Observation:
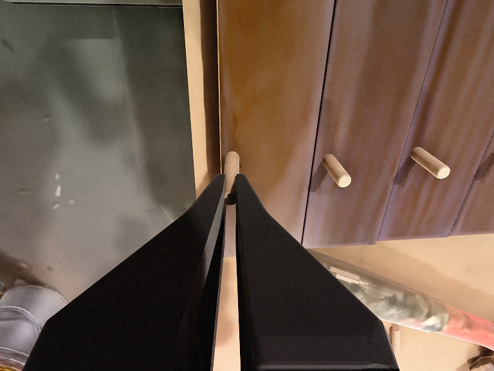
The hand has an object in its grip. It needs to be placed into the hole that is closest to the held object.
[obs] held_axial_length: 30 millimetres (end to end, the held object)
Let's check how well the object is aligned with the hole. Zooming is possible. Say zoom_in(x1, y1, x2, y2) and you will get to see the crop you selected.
zoom_in(160, 100, 260, 200)
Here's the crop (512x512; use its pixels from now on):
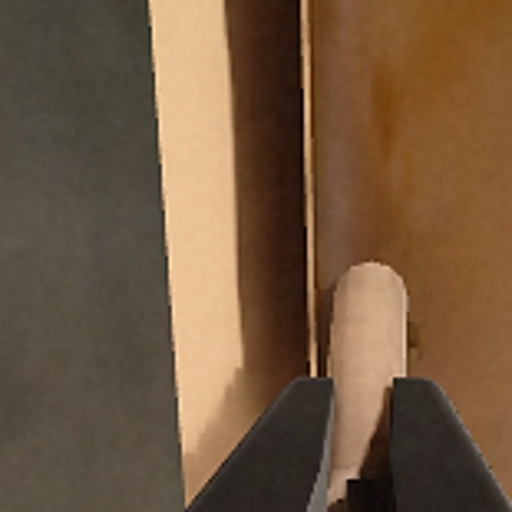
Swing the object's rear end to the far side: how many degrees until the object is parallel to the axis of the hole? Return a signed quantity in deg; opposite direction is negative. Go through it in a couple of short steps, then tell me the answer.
If it were straight, the object would be seen about 25° from end-on
It's seen about 28° from end-on
Its rear end leans 28 - 25 = 3° to the far side, so its leading end points to the near side
Final answer: -3
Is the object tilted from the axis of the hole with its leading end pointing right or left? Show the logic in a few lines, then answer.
Leading end at (371, 289)
30 mm back along its center line: (358, 507)
If it were straight, that would be at (402, 489)
The difference has a component of 46.2 px left
At about 15.68 px/mm, that's 46.2 / 15.68 = 2.9 mm
Its rear end leans asin(2.9 / 30) = 6° that way, so its leading end points right
Final answer: Right
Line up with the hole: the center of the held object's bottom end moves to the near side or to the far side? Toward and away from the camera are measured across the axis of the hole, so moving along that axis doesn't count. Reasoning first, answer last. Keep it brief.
Leading end at (371, 289), hole at (392, 346)
Gap along the axis ≈ 2.9 mm
Pushed straight in, it lands at (368, 274)
Its miss has a component of 74.1 px to the near side
Scale that way ≈ 10.91 px/mm
Offset = 74.1 / 10.91 = 6.8 mm
Final answer: Far side
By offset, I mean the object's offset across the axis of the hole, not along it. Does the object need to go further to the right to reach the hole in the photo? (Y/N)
Y
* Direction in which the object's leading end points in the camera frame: [-0.01, -0.54, 0.84]
